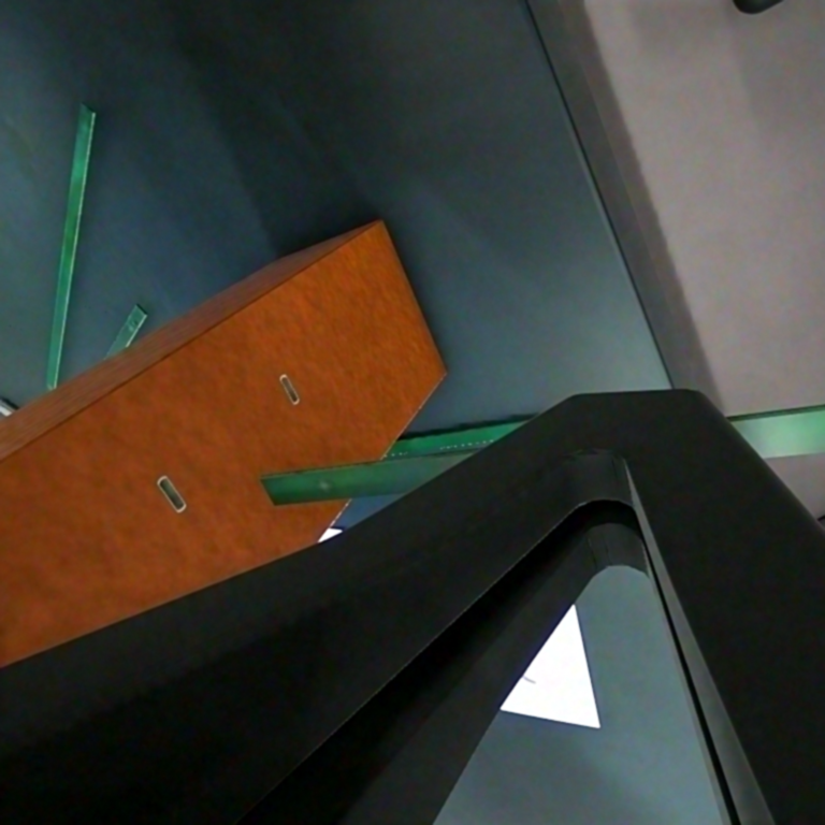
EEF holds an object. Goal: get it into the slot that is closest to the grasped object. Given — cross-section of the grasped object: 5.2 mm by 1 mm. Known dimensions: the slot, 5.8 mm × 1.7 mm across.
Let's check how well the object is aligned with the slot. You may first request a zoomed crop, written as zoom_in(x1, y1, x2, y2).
zoom_in(50, 270, 500, 720)
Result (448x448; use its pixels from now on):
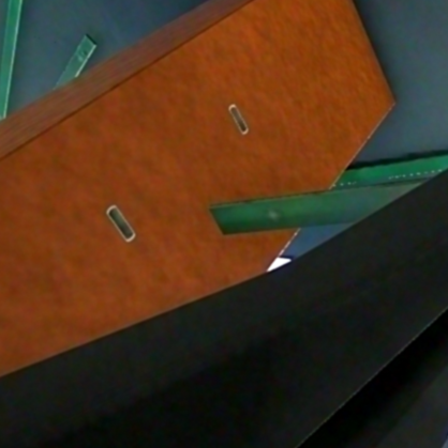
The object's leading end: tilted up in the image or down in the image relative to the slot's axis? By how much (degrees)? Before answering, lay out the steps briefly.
Leading end at x=217, y=219
20 mm back along its center line: x=345, y=205
If it were straight, that would be at x=332, y=210
The difference has a component of 3.9 px up in the image
At about 8.15 px/mm, that's 3.9 / 8.15 = 0.5 mm
Its back end leans asin(0.5 / 20) = 1° that way, so its leading end points down in the image
=> 1 deg down
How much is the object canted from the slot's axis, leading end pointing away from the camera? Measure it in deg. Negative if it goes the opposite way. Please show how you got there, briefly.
If it were straight, the object would be seen about 42° from end-on
It's seen about 52° from end-on
Its back end leans 52 - 42 = 10° farther from the camera, so its leading end points closer to the camera
=> -10
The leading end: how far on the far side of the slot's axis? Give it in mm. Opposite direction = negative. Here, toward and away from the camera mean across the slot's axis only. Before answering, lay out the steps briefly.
Leading end at x=217, y=219, slot at x=121, y=223
Gap along the axis ≈ 22.6 mm
Pushed straight in, it lands at x=120, y=227
Its miss has a component of 0.7 px closer to the camera
Scale that way ≈ 5.61 px/mm
Offset = 0.7 / 5.61 = 0.1 mm
=> -0.1
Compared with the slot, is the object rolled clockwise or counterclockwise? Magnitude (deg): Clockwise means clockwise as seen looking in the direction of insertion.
1 deg counterclockwise
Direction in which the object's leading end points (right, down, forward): [-0.90, 0.14, 0.40]
